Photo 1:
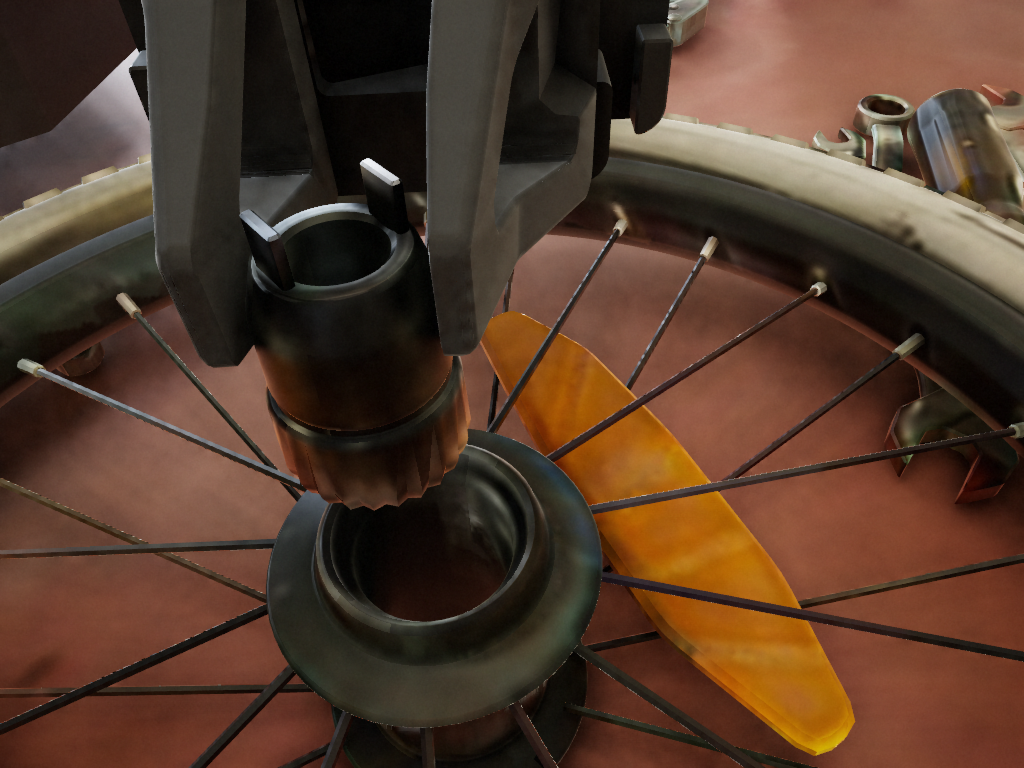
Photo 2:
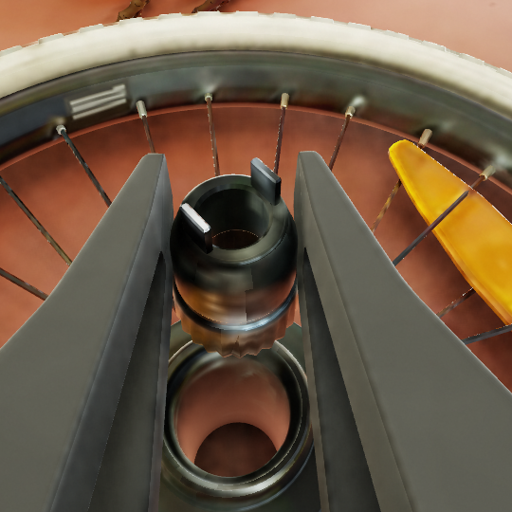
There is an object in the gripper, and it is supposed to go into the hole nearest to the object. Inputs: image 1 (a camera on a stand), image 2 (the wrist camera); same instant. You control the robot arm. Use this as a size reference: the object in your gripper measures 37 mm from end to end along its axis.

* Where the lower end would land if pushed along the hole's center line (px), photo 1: (413, 572)
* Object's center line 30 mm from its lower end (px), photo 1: (336, 255)

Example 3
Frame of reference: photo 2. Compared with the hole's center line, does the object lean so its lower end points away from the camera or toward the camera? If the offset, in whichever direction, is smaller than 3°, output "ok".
ok
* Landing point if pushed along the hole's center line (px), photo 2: (240, 367)
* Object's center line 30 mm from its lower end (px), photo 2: (232, 218)
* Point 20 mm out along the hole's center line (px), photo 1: (414, 453)

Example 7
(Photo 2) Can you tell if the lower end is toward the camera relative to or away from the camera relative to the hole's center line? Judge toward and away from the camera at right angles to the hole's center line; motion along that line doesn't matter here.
Away

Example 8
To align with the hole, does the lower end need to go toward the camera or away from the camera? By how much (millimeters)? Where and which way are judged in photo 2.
Toward, 8.6 mm
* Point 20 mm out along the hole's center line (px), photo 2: (228, 373)
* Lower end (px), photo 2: (237, 304)
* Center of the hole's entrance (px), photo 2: (231, 404)
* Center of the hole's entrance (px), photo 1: (429, 526)
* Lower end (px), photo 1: (380, 442)
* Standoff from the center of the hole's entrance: 33.5 mm

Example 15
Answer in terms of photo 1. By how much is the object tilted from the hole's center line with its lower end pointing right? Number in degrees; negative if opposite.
-1
